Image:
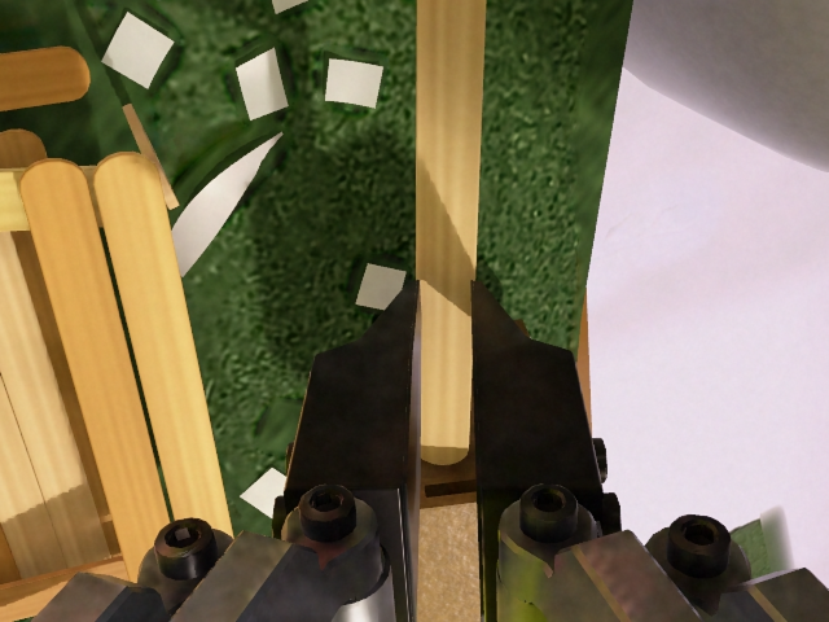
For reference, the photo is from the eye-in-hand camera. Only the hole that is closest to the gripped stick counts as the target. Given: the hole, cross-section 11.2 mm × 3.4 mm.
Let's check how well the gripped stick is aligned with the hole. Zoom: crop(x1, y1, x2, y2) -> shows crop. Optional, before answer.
crop(330, 280, 620, 570)
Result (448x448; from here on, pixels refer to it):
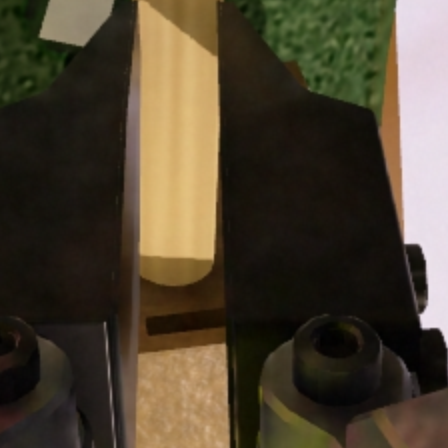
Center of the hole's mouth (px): [194, 320]
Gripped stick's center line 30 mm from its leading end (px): [176, 61]
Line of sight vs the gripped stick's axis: 51°
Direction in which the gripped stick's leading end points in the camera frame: [0.00, 0.87, 0.49]
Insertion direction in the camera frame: [0.07, 0.88, 0.47]
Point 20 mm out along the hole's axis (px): [184, 175]
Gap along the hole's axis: 1.9 mm
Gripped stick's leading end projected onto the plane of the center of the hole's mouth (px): [173, 295]
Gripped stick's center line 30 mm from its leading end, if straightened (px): [155, 59]

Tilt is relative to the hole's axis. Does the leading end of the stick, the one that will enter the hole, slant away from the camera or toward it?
away

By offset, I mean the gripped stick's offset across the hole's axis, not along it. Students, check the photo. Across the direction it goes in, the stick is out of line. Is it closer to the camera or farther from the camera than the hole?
Farther

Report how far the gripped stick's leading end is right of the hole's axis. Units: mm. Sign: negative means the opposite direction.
-2.2

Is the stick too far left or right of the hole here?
left

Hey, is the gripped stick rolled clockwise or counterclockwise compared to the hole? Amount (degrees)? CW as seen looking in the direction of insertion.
Clockwise, 9°

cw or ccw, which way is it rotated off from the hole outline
cw

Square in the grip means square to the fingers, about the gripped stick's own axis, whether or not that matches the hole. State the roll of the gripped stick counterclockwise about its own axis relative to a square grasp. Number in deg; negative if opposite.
-1
